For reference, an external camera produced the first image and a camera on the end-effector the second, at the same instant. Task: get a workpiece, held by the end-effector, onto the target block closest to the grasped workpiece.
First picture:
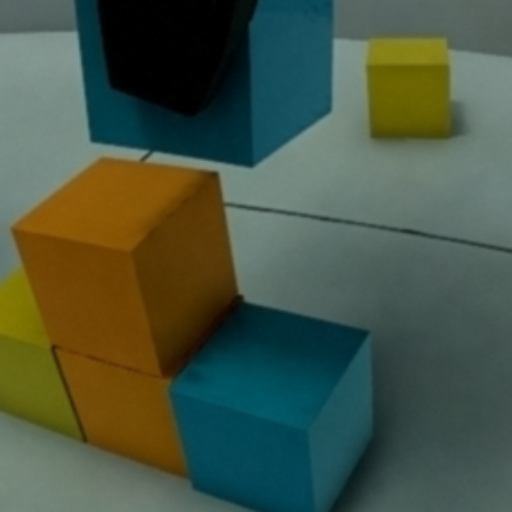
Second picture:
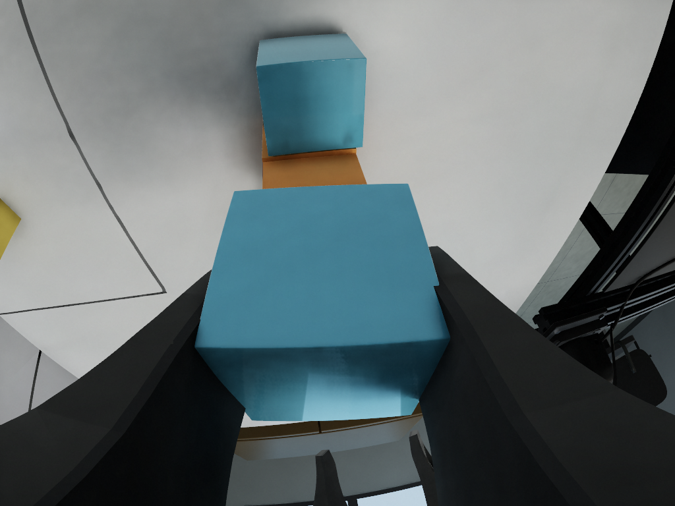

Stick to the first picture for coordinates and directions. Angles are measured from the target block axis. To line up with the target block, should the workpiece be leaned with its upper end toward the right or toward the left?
Its upper end should be leaned toward the left.
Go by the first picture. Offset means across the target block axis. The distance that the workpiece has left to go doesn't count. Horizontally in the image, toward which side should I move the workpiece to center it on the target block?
The right.
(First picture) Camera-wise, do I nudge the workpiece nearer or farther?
nearer
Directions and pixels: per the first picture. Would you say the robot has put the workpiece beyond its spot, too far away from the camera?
Yes
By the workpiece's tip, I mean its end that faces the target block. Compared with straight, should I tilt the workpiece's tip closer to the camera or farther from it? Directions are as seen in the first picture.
Farther from the camera.
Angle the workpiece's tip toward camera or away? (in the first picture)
away
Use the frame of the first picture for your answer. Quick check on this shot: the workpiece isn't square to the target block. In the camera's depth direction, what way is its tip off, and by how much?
Toward the camera, 4°
